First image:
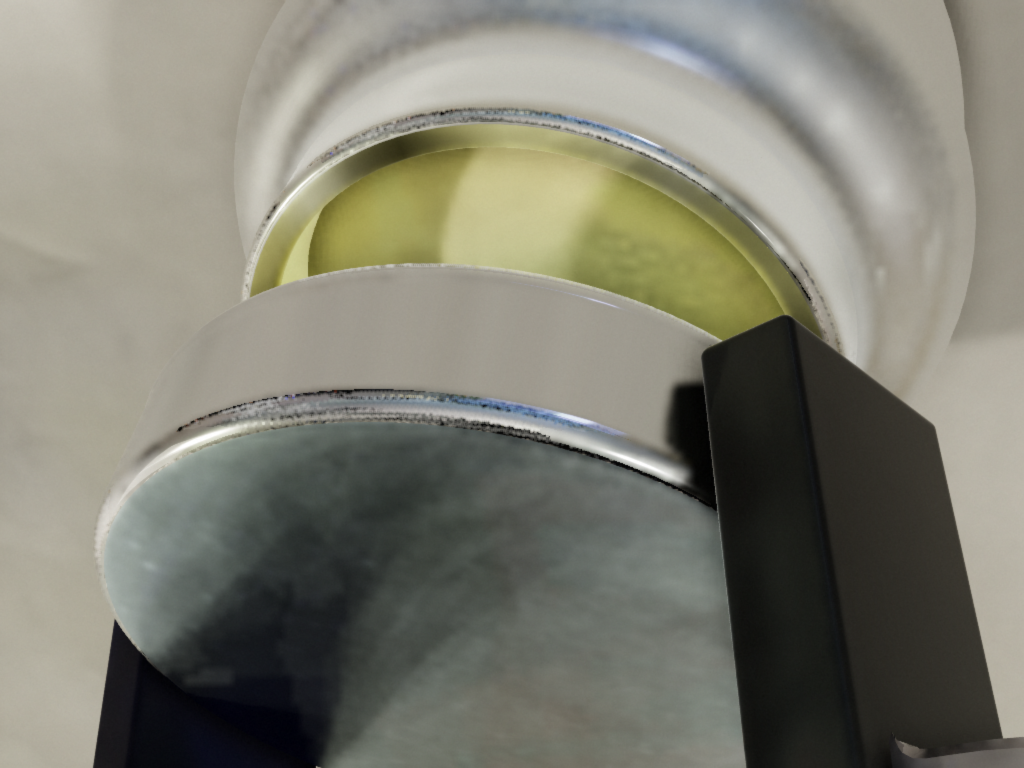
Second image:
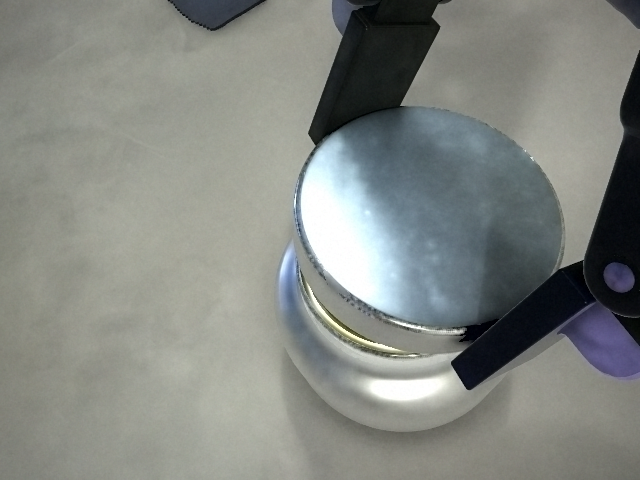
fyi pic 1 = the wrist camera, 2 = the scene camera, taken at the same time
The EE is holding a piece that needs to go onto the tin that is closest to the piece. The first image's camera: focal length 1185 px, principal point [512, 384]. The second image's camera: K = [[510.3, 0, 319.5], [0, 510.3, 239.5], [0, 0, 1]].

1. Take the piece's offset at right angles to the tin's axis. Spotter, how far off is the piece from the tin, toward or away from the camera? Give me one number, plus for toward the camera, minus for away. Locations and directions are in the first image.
-4.4 mm
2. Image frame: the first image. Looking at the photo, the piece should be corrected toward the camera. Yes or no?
Yes
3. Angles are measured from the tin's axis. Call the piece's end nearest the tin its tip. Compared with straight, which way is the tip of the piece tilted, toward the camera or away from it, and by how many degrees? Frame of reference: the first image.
Toward the camera, 7.5°
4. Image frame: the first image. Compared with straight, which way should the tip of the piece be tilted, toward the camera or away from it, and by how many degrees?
Away from the camera, 7.5°
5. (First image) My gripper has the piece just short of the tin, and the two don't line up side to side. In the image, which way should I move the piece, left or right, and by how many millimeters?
Left, 1.4 mm
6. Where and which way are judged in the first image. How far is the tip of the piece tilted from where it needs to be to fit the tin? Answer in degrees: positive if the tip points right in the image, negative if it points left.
-7.0°
